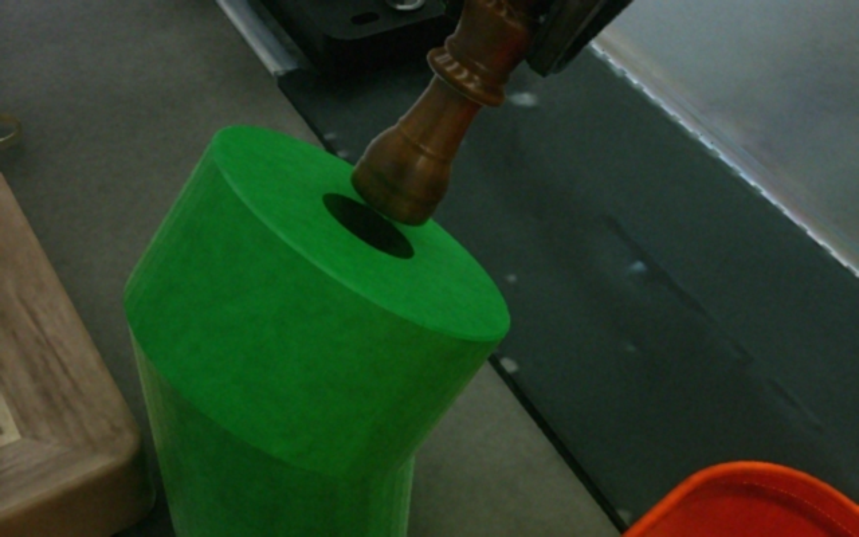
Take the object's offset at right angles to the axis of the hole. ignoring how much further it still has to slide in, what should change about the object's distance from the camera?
make it closer

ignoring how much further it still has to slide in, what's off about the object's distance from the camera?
it's too far

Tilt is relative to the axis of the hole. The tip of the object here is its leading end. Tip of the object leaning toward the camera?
No

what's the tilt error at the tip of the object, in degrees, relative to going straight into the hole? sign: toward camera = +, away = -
-6°
